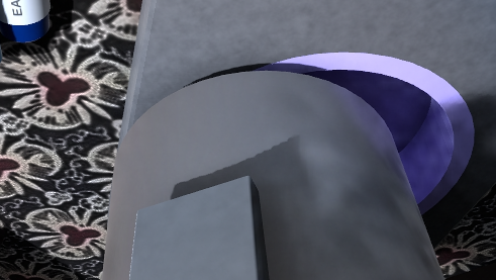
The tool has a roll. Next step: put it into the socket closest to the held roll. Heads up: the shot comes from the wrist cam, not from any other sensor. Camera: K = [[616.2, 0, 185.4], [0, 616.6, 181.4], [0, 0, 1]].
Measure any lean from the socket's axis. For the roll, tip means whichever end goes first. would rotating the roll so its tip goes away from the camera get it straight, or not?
no
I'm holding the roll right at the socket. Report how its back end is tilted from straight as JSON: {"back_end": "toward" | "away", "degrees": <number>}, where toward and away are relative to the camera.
{"back_end": "toward", "degrees": 4}
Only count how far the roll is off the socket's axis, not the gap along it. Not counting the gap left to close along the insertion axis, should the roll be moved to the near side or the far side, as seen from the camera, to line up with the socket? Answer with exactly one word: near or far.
far
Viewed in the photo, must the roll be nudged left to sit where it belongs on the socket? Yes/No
No
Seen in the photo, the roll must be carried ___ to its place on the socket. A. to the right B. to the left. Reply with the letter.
A
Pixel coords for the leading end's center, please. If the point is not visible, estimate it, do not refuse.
(253, 182)
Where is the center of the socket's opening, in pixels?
(313, 172)
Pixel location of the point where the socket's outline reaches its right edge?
(453, 151)
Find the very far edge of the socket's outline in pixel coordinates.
(320, 243)
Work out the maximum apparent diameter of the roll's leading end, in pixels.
284 px
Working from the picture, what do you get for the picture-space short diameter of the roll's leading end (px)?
192 px
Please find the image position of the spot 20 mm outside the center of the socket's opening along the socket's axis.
(324, 227)
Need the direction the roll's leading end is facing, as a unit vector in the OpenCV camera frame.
[-0.01, -0.74, 0.68]
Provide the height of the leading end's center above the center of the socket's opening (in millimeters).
8.4 mm
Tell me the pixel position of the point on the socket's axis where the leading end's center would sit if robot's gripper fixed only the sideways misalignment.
(317, 194)
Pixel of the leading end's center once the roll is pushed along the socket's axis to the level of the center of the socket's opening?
(251, 160)
